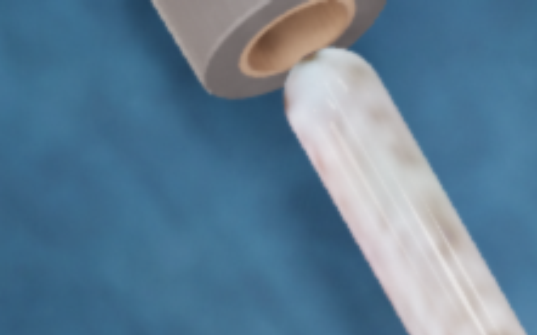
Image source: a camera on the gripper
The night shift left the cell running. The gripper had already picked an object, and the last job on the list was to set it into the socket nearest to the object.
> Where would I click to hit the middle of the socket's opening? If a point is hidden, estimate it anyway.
[298, 37]
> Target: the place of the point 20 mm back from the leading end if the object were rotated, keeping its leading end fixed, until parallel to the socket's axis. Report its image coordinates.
[379, 171]
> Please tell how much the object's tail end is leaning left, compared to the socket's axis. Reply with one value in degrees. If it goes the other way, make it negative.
1.5
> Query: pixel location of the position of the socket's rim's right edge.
[347, 7]
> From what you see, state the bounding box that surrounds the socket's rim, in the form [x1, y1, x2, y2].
[246, 0, 348, 71]
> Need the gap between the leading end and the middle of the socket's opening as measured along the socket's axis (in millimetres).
2.6
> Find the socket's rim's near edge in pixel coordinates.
[285, 16]
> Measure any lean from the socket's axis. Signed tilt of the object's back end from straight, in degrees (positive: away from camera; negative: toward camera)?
-4.3°
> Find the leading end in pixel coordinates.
[310, 58]
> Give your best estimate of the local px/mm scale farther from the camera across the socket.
2.6
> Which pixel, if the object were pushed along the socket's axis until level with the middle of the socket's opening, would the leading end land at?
[301, 43]
